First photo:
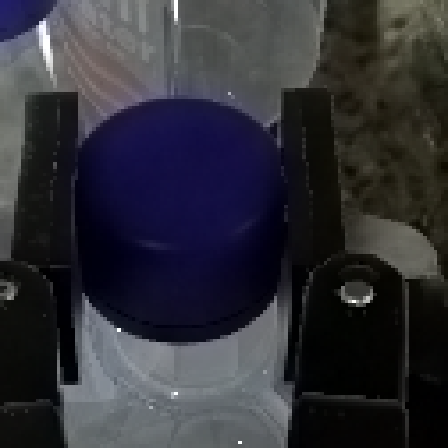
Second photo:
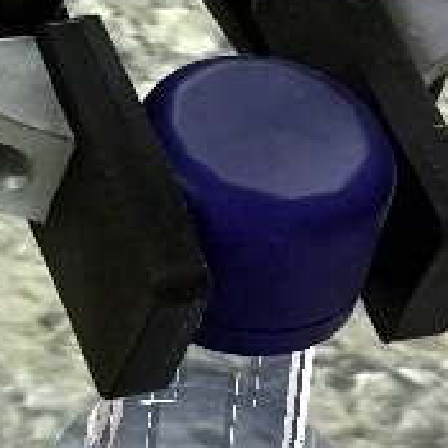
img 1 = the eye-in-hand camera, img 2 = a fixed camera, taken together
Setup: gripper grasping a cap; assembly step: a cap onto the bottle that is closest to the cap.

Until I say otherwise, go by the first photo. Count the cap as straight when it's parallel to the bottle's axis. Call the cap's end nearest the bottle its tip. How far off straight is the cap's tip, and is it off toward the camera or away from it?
16°, toward the camera
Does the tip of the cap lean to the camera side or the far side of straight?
It leans to the camera side, by 16°.
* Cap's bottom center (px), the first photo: [181, 261]
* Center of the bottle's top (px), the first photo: [193, 274]
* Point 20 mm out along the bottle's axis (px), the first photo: [193, 216]
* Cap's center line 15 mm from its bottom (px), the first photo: [179, 190]
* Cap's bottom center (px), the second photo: [230, 264]
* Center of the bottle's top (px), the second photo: [213, 318]
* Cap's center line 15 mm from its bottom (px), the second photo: [260, 167]
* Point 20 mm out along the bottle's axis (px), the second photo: [230, 160]
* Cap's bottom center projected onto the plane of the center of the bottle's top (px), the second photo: [225, 313]
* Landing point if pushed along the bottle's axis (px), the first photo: [181, 277]
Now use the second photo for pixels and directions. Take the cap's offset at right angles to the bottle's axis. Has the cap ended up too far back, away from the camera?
Yes
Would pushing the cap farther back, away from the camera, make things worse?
Yes
